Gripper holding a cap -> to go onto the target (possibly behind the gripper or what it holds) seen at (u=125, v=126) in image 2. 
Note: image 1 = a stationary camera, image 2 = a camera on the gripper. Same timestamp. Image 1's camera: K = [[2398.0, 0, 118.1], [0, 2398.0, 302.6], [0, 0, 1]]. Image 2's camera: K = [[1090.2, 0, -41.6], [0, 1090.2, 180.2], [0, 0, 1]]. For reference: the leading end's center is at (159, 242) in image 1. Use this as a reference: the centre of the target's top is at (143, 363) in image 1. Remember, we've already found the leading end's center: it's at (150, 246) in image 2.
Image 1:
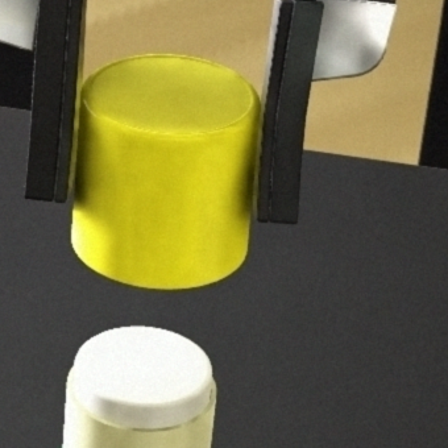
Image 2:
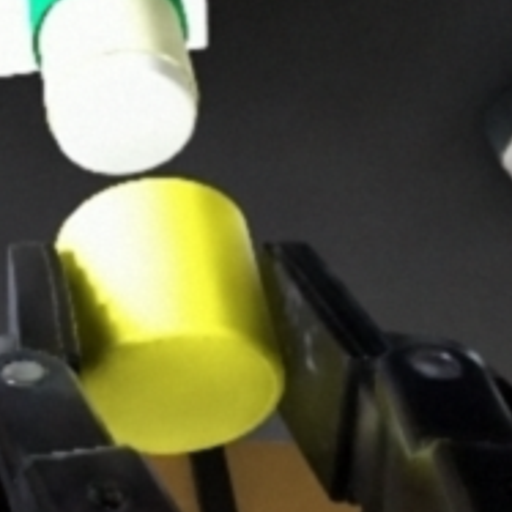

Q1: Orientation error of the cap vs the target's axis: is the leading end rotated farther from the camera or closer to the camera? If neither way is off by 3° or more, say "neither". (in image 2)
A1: neither

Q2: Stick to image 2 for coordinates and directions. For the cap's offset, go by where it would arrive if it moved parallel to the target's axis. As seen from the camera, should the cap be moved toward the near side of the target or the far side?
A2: near

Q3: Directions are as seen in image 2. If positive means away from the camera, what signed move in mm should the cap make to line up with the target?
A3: -1.6 mm
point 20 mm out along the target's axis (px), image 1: (151, 271)
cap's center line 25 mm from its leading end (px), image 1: (169, 114)
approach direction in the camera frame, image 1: [-0.06, 0.82, 0.56]
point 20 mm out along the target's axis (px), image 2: (140, 208)
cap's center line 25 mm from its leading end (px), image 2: (173, 374)
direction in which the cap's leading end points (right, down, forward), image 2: [0.00, -0.69, 0.73]
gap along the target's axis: 27.0 mm
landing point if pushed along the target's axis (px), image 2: (129, 132)
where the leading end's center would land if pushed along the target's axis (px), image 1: (148, 369)

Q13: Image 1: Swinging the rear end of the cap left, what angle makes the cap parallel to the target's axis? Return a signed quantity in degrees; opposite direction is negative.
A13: -0.5

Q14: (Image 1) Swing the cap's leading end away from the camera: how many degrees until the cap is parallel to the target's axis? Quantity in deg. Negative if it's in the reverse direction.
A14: 1.4

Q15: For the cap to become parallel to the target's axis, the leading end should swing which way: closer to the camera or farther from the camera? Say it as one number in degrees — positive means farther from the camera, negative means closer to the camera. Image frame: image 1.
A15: 1.4
